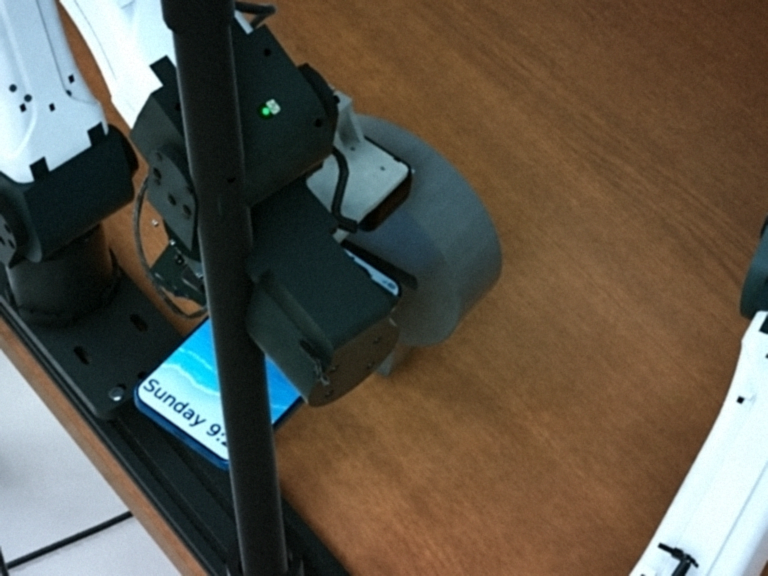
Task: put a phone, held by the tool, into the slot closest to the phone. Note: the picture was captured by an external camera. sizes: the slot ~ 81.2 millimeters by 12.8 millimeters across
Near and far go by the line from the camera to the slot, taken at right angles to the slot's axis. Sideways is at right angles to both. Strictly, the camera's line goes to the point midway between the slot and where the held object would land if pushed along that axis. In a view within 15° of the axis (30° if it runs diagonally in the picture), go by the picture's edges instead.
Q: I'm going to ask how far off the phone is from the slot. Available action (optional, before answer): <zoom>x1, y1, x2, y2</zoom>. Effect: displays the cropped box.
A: <zoom>100, 100, 540, 540</zoom>
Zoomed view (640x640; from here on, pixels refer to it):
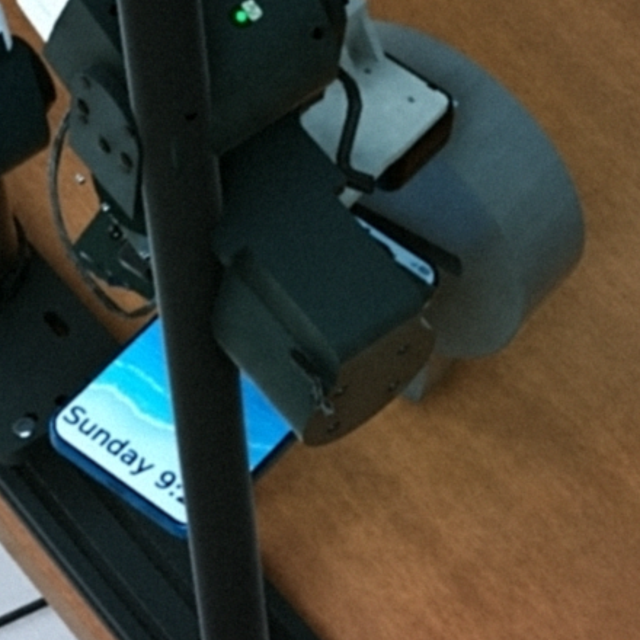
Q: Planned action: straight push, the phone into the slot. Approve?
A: No. Turn the phone 8.2° counterclockwise, as seen from its tail end. Shift the phone 2 mm to the far side. Then push it straight in.
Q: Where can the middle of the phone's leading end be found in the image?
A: [376, 229]
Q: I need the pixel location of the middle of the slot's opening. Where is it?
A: [380, 224]
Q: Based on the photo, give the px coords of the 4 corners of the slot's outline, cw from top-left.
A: [299, 171], [461, 258], [462, 279], [301, 192]
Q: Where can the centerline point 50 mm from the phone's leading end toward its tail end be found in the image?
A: [296, 306]
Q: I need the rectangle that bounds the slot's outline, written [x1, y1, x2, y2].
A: [299, 171, 462, 279]
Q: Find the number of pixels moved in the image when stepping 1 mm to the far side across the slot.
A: 1.3
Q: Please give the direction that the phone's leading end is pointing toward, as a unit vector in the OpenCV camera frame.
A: [0.62, -0.61, 0.50]
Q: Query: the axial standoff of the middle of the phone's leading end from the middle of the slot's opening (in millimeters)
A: 4 mm
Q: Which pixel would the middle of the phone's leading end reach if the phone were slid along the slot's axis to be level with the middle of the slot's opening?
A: [382, 222]
